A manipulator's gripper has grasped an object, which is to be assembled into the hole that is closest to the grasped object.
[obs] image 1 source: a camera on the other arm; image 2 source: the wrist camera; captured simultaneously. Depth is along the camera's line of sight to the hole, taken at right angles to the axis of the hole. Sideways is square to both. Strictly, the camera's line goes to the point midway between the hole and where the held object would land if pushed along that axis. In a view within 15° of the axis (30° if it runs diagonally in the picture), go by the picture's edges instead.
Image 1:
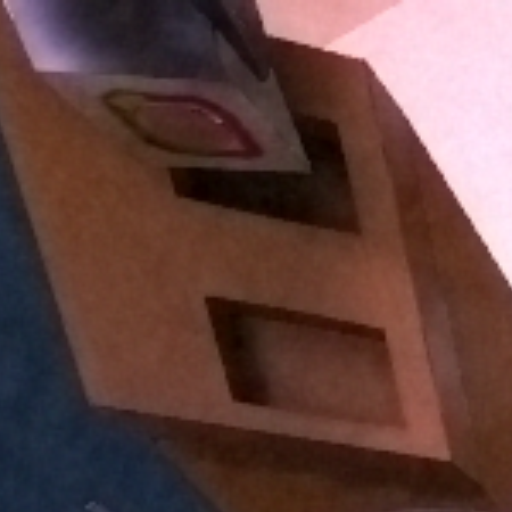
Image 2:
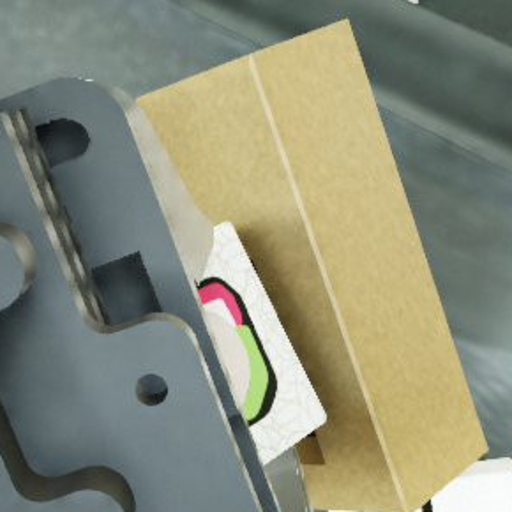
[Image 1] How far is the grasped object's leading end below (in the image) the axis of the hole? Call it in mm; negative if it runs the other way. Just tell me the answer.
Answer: -6.2
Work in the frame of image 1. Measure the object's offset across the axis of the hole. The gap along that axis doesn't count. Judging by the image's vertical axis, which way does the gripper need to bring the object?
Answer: Down
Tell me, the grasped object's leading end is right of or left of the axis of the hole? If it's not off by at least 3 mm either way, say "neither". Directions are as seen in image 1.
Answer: left
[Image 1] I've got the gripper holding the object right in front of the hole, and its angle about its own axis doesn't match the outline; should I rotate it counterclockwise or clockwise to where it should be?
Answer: Rotate it 10° clockwise.
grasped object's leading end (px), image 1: (205, 113)
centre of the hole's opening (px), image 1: (256, 158)
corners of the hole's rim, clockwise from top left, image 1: (141, 74), (336, 120), (363, 237), (176, 197)
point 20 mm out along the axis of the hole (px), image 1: (211, 113)
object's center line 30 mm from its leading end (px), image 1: (126, 31)
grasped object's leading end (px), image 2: (240, 335)
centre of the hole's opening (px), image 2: (245, 367)
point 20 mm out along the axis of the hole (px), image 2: (165, 415)
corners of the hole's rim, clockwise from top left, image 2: (166, 273), (253, 258), (327, 465), (237, 463)
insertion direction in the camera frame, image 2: [0.69, -0.39, 0.60]
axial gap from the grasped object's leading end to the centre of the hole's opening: 3.3 mm
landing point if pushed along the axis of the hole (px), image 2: (253, 327)
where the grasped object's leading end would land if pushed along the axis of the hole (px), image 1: (213, 121)
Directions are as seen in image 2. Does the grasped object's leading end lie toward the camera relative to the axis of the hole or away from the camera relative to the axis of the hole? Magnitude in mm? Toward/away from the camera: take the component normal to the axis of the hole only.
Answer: toward, 7.6 mm
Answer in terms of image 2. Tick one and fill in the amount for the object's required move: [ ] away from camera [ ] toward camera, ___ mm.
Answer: Away from camera, 7.6 mm
